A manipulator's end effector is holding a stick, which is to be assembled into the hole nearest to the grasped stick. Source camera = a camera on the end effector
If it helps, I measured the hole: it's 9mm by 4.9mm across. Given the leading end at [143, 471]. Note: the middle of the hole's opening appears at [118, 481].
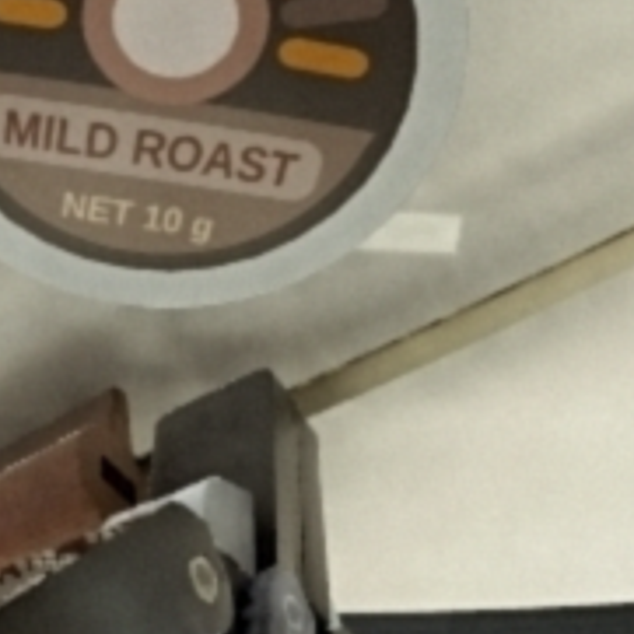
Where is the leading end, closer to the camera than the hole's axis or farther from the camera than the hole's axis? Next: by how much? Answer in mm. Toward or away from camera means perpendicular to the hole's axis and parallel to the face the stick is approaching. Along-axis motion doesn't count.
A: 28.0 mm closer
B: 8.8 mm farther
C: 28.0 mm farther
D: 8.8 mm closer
B

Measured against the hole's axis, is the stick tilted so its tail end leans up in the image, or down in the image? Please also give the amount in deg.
Down, 1°

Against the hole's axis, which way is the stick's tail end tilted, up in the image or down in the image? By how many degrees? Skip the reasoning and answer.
Down, 1°

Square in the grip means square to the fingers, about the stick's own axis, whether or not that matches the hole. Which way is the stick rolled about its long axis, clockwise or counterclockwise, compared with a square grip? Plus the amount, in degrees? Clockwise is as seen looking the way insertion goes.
Can't tell exactly from this view: probably between 52° clockwise and 8° clockwise. A closer look or another angle would help.

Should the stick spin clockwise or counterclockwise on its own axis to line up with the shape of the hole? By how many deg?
Can't tell exactly from this view: probably between 17° clockwise and 27° counterclockwise. I'd look again from closer, or from another side.
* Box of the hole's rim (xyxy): [99, 453, 136, 509]
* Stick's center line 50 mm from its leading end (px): [423, 340]
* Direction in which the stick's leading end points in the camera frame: [-0.81, 0.41, 0.41]
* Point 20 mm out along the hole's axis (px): [227, 428]

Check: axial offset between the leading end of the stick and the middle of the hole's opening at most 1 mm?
Yes
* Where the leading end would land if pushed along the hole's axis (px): [141, 472]
